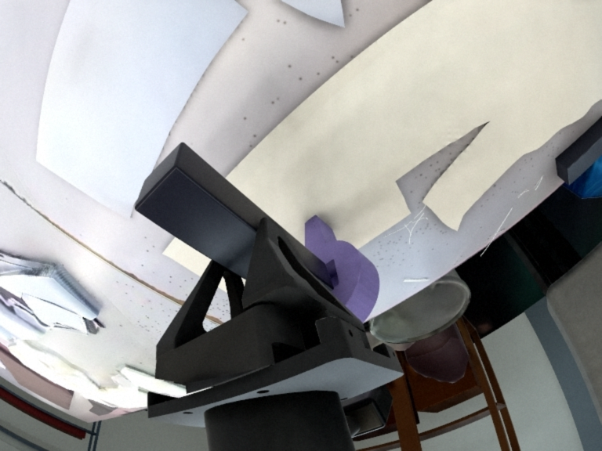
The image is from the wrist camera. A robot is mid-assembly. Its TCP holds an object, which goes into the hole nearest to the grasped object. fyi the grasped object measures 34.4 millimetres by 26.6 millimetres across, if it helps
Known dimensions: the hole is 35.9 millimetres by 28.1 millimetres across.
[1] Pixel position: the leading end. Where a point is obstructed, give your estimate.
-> (312, 286)
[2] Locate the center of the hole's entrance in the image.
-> (319, 281)
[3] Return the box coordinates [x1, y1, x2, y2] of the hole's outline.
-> [302, 258, 339, 305]
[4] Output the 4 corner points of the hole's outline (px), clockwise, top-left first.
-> (302, 279), (333, 258), (339, 283), (304, 305)
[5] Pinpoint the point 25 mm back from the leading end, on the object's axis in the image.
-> (294, 274)
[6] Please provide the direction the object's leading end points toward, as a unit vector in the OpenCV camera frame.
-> [0.56, 0.51, 0.65]
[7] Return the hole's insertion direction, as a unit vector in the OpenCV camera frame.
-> [0.68, 0.55, 0.48]
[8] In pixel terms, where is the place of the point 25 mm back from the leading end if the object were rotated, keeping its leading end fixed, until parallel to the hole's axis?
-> (290, 271)
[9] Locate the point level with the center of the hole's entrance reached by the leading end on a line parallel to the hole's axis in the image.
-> (317, 289)
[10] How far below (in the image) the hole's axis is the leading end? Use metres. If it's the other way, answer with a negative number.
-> +0.0064
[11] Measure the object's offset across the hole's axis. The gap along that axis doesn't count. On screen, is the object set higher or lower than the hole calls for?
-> lower
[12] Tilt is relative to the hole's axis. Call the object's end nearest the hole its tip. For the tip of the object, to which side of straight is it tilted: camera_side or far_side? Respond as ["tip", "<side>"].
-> ["tip", "far_side"]
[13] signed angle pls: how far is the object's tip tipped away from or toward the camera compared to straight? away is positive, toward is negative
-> +13°
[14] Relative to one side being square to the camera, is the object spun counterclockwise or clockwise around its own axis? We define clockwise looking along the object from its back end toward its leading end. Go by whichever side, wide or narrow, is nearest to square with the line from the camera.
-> clockwise
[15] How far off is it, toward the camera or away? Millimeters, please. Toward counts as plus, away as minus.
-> +3.9 mm
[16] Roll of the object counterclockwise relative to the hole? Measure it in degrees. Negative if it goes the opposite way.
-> +3
